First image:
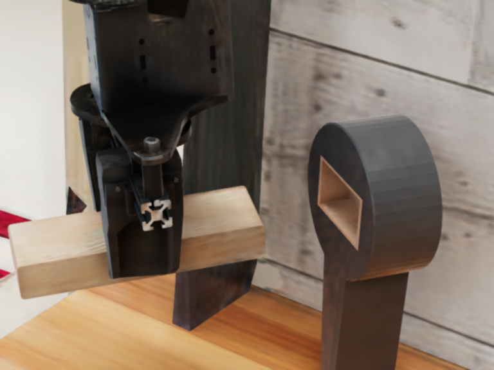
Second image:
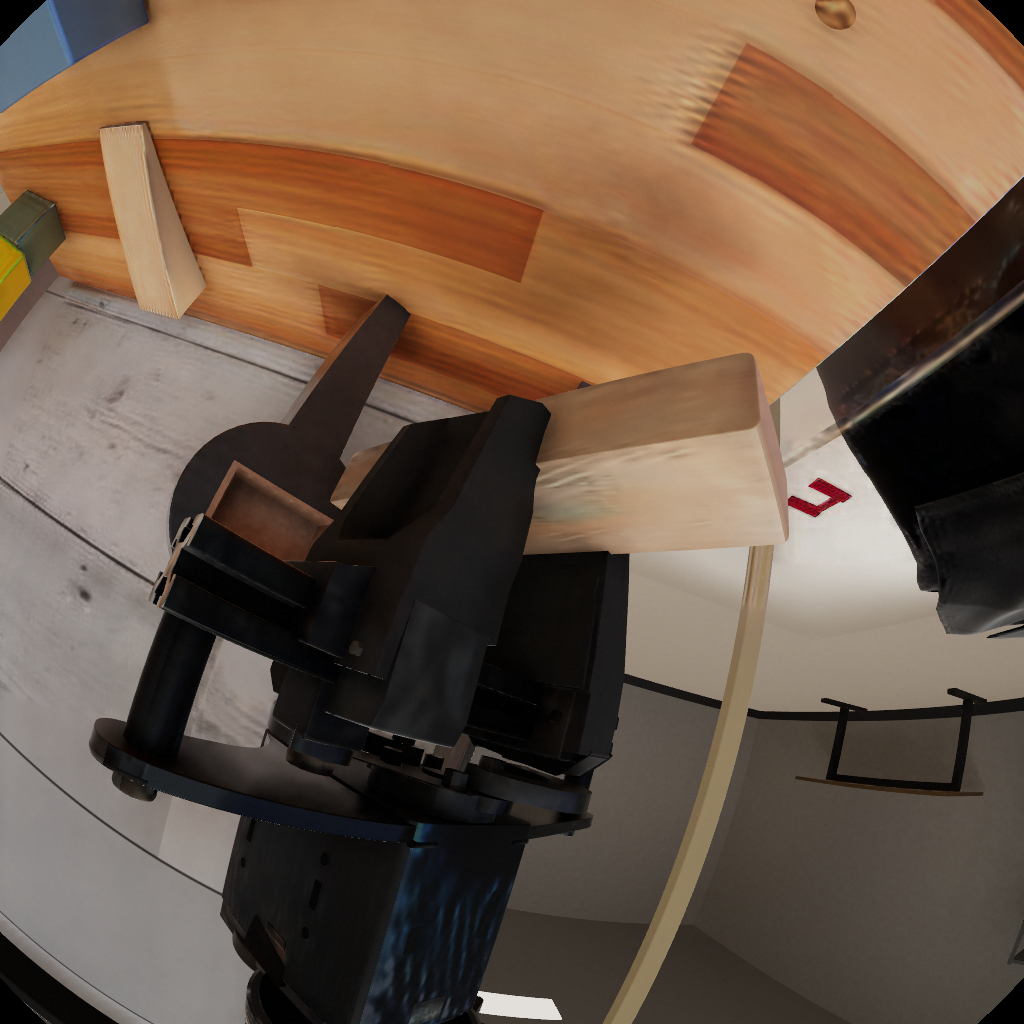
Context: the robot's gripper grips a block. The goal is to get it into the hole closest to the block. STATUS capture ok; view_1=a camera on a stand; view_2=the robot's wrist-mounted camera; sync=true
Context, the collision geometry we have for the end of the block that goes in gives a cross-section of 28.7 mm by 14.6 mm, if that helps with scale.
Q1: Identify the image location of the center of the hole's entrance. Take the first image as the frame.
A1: (339,202)
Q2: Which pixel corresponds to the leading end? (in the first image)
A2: (256,220)
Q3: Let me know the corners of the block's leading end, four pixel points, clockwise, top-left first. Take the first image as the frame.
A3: (245,184), (265,224), (266,257), (247,216)
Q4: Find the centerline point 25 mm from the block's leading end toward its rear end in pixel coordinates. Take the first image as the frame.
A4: (190,232)
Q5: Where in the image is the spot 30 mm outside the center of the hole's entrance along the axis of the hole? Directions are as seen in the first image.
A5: (262,213)
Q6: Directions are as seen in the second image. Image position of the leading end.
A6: (381,509)
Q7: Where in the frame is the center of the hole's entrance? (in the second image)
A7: (271,525)
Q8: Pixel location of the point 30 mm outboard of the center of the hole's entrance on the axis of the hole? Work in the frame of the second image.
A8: (305,520)
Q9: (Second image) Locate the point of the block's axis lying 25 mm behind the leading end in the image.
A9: (451,498)
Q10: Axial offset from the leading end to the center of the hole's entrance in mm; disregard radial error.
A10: 25 mm
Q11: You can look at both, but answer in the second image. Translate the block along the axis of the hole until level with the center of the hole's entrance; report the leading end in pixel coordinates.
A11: (343,514)
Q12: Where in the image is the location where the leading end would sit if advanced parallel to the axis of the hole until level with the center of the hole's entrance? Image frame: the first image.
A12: (317,211)
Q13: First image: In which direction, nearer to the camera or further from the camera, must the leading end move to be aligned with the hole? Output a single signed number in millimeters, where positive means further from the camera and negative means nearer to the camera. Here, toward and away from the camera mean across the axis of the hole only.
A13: -22
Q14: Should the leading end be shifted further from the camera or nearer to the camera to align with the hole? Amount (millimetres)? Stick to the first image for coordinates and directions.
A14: 22 mm nearer
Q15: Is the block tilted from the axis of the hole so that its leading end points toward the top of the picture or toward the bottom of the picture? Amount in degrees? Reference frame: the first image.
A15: 1 degree up
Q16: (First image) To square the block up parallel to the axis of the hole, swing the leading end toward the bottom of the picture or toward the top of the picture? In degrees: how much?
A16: 1 degree down
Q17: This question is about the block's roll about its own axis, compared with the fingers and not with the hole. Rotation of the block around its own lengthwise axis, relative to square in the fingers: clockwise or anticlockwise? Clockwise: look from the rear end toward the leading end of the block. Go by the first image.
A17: Clockwise
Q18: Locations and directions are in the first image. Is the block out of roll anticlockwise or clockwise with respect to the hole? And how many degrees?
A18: 2 degrees clockwise
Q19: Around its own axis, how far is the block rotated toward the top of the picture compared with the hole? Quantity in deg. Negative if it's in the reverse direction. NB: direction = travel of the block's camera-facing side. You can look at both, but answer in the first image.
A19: -2
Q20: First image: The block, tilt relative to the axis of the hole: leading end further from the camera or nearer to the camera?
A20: Nearer
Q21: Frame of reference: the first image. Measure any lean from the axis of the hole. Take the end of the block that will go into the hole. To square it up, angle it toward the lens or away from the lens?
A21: Away from the lens
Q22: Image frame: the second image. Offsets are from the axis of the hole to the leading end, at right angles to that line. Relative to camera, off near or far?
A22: Far
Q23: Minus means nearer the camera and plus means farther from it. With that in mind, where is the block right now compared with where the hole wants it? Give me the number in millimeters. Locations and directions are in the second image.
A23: +23 mm
